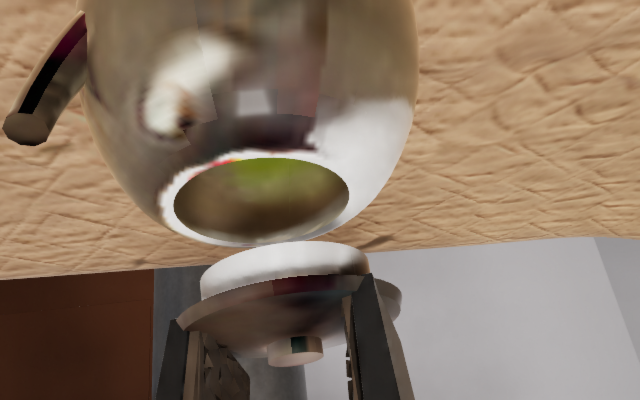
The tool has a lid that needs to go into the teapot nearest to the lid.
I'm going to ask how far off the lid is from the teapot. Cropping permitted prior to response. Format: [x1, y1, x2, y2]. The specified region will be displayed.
[80, 10, 470, 400]
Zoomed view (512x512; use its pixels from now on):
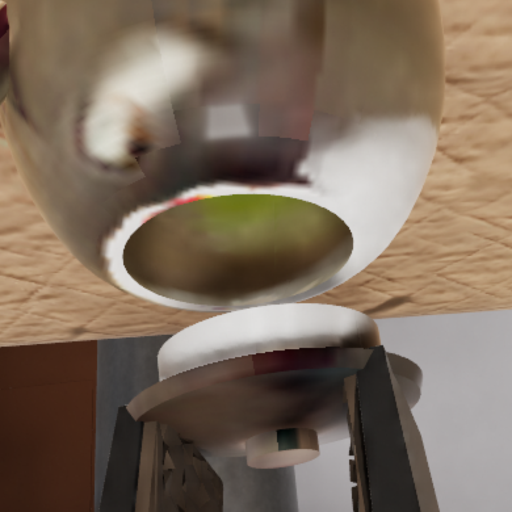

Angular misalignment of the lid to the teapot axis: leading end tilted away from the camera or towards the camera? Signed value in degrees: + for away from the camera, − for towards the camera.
-1

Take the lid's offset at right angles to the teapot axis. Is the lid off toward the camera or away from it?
toward

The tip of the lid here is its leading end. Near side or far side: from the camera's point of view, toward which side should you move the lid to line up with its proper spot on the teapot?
Far side

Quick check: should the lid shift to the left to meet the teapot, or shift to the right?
It should shift to the left.

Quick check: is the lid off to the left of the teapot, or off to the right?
It's off to the right.

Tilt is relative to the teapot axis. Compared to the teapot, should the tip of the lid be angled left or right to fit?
Right.

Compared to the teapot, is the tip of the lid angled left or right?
Left.

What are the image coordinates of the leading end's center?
(269, 349)

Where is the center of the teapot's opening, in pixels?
(240, 256)

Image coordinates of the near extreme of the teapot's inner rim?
(233, 193)

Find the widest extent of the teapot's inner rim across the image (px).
230 px

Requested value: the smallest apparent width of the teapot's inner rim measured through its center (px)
111 px

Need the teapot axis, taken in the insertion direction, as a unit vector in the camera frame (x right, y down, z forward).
[-0.11, -0.87, 0.48]

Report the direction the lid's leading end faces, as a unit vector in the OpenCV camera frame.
[-0.15, -0.88, 0.45]

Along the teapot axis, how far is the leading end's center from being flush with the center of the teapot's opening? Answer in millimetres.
18 mm

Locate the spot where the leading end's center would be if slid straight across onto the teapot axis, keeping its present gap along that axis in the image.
(247, 356)

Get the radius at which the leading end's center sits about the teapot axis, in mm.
4 mm
